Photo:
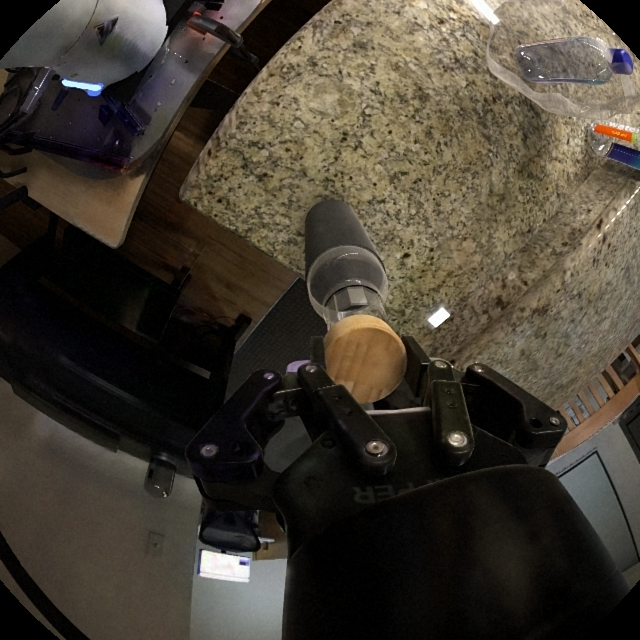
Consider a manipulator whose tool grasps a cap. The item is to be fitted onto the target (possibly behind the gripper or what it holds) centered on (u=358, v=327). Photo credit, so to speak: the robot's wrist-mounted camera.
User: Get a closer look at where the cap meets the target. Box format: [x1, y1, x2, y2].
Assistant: [270, 280, 430, 440]
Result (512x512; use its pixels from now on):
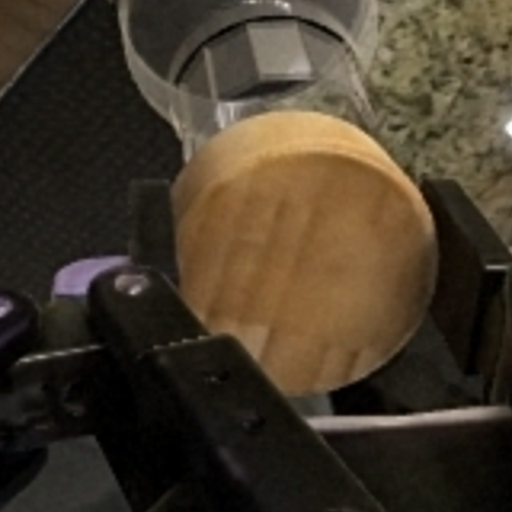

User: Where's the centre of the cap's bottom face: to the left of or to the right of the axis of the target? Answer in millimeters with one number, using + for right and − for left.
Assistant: -2.8

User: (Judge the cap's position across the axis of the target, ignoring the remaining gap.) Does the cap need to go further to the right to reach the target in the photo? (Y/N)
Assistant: Y

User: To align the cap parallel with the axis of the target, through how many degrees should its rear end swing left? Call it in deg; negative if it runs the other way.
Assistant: 4

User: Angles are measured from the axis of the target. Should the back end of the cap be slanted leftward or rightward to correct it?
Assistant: It should be slanted leftward.

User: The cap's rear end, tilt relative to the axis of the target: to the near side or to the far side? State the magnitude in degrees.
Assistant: 22° to the near side

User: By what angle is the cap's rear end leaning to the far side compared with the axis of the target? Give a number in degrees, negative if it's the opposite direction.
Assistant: -22

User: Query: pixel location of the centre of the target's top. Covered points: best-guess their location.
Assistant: (282, 152)

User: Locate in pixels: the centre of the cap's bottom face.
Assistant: (286, 230)

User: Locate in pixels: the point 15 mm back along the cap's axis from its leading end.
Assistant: (299, 261)

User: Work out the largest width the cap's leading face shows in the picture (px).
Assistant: 249

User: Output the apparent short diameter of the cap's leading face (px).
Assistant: 227

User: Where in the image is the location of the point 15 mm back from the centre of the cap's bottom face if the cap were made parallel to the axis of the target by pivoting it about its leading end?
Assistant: (298, 286)

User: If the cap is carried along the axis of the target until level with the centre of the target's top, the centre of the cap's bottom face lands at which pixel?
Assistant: (269, 154)
